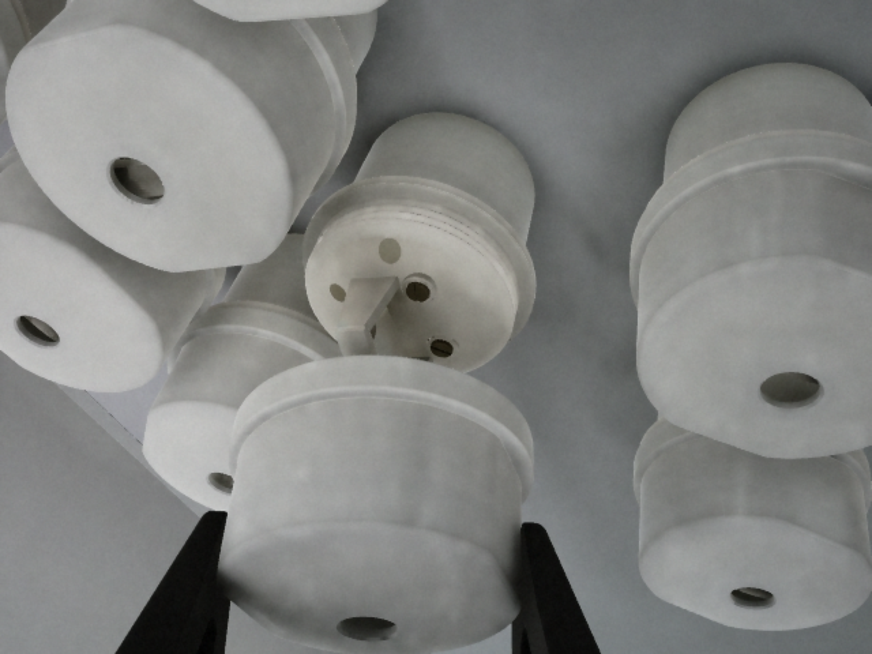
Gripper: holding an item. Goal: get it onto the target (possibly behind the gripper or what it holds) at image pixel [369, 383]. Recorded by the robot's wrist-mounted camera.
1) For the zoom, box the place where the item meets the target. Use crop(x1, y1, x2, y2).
crop(180, 254, 580, 654)
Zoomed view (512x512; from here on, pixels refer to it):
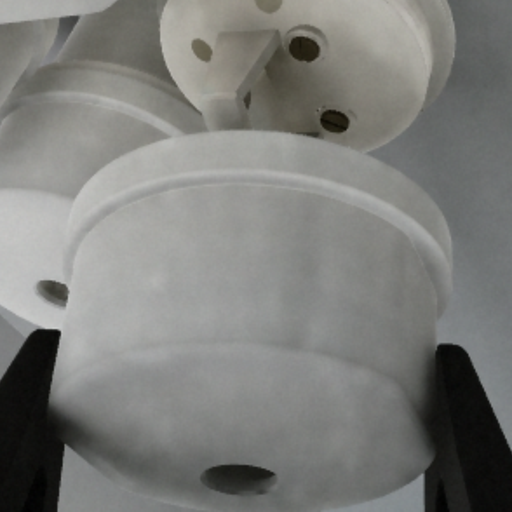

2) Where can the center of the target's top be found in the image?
(242, 165)

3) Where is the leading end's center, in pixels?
(260, 248)

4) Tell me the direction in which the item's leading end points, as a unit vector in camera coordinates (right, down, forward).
[0.03, -0.75, 0.66]

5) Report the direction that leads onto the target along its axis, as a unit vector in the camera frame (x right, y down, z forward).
[0.22, -0.71, 0.67]

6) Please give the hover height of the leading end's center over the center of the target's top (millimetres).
14

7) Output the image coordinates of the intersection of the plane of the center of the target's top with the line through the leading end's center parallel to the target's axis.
(286, 168)

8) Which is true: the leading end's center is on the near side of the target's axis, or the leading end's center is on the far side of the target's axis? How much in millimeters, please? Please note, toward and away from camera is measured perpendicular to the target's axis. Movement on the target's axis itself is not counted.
3 mm to the near side

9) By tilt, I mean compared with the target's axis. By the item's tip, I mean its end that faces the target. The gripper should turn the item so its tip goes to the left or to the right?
So the tip goes to the right.

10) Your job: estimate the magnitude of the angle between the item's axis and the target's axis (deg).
11
